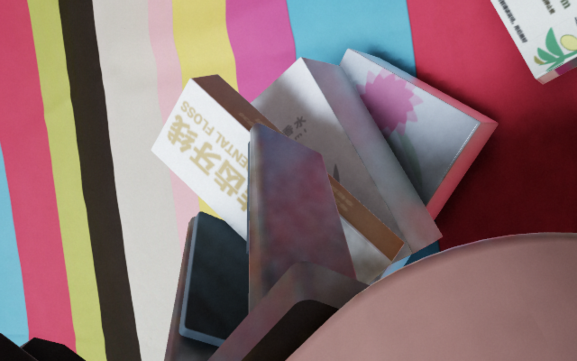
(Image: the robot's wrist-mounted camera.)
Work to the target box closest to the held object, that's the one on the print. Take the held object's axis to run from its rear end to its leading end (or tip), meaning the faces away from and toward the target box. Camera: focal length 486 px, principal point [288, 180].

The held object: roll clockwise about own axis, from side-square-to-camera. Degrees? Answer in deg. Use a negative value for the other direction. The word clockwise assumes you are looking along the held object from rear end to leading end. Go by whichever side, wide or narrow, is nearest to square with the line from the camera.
-16.9
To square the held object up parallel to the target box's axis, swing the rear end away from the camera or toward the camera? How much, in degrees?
Away, 5.5°
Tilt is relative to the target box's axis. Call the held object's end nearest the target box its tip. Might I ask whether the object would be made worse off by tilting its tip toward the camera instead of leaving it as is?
No
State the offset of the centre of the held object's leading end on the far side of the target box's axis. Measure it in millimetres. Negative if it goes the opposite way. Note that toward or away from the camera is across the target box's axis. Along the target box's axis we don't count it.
-5.6
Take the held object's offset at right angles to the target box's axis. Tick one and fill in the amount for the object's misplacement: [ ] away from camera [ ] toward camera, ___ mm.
Toward camera, 5.6 mm
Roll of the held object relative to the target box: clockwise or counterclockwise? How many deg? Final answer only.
Counterclockwise, 14.4°
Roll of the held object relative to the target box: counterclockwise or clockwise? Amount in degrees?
Counterclockwise, 14.4°
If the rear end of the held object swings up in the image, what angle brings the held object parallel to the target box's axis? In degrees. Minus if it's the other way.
12.6
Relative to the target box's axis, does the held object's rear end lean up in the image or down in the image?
Down
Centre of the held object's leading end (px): [282, 187]
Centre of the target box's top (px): [313, 178]
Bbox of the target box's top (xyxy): [231, 54, 415, 300]
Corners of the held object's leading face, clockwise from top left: [217, 72], [405, 242], [346, 300], [178, 141]
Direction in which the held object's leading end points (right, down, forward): [0.44, -0.28, 0.85]
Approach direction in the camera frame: [0.56, -0.08, 0.82]
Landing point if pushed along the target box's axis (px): [326, 180]
